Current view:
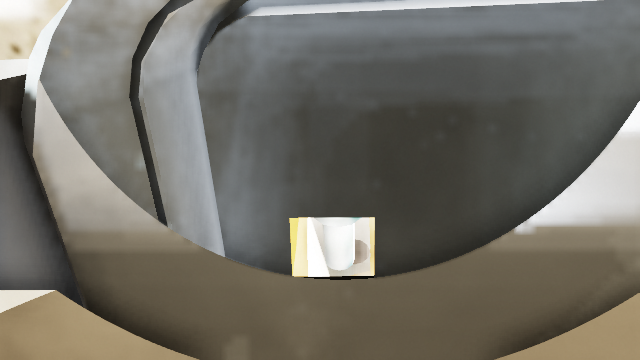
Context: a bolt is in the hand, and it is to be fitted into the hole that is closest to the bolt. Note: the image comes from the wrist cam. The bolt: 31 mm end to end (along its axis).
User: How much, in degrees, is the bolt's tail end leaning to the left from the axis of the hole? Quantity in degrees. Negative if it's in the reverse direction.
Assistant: -1
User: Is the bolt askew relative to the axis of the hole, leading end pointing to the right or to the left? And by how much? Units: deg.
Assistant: 1° left
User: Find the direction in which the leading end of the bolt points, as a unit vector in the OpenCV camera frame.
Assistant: [0.05, 0.81, 0.59]
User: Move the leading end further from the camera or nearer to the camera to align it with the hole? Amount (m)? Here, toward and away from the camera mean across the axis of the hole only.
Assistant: 0.0053 m further
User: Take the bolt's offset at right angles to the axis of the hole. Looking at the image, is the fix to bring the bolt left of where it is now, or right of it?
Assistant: The fix is to bring it right.
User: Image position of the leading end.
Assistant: (339, 258)
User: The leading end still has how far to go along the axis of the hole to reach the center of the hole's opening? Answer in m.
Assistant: 0.0021 m
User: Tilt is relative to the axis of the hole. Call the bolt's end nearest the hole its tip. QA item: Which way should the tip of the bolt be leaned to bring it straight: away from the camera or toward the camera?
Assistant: The tip should be leaned 2° away from the camera.
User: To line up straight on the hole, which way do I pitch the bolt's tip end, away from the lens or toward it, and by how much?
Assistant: Away from the lens, 2°
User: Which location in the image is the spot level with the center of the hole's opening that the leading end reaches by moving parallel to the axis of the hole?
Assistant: (339, 262)
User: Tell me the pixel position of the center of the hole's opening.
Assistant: (353, 251)
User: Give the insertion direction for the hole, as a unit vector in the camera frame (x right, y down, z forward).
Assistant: [0.07, 0.78, 0.62]
